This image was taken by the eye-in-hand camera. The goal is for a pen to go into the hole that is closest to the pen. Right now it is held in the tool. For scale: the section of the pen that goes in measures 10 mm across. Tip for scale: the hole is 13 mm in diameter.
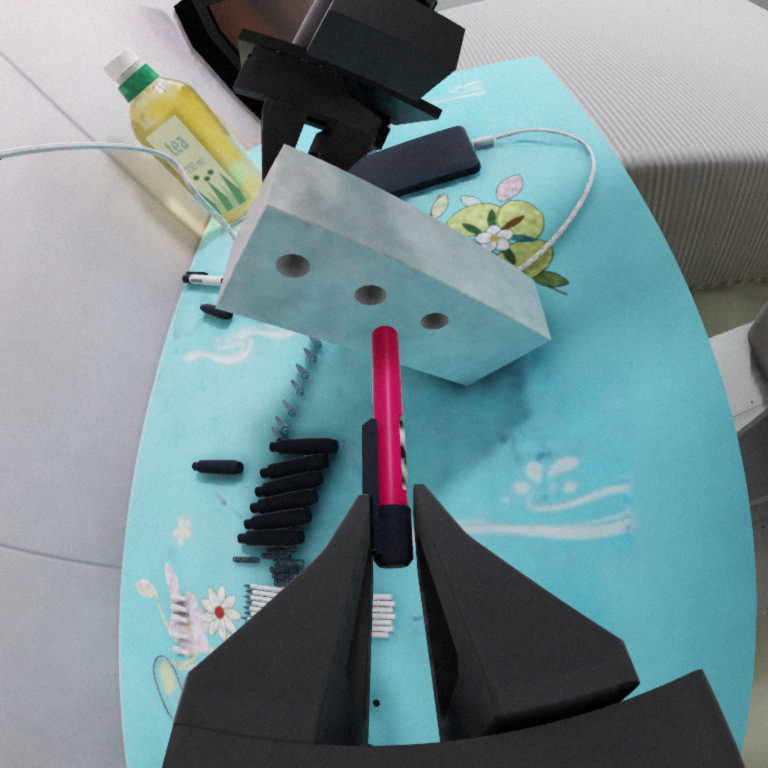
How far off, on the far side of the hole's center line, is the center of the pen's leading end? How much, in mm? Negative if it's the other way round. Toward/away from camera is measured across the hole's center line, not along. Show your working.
Leading end at x=384, y=333, hole at x=370, y=295
Gap along the axis ≈ 17.4 mm
Pushed straight in, it lands at x=383, y=297
Its miss has a component of 2.7 px to the far side
Scale that way ≈ 1.55 px/mm
Offset = 2.7 / 1.55 = 1.7 mm
Answer: +1.7
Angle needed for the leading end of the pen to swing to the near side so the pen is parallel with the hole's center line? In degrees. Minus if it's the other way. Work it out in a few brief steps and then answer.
If it were straight, the pen would be seen about 57° from end-on
It's seen about 49° from end-on
Its rear end leans 57 - 49 = 8° to the near side, so its leading end points to the far side
Answer: +8
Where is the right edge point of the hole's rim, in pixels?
x=386, y=294
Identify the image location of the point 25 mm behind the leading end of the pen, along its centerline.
x=386, y=389
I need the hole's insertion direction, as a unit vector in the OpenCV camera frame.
[-0.03, -0.90, 0.44]
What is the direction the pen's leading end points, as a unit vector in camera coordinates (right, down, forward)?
[-0.03, -0.83, 0.56]
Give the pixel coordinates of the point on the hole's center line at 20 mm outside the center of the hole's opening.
x=371, y=337
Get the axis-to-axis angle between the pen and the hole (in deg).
8
